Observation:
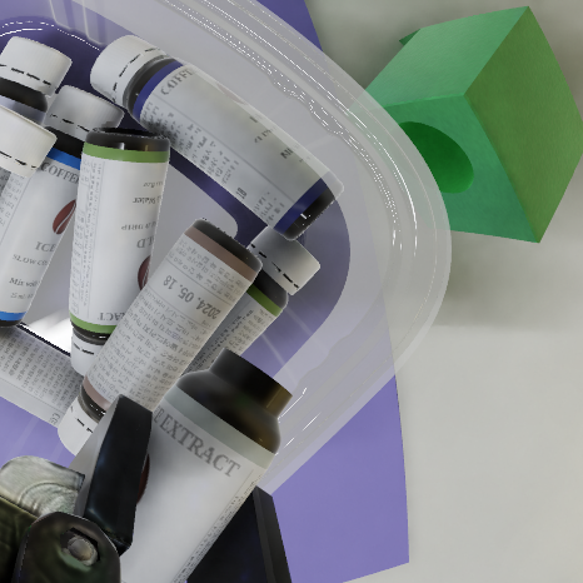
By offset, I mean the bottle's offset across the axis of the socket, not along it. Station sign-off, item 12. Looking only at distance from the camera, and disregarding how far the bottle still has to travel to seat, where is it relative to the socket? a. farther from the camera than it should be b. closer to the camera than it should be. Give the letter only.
b
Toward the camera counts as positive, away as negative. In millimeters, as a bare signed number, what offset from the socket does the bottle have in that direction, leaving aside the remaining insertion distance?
17
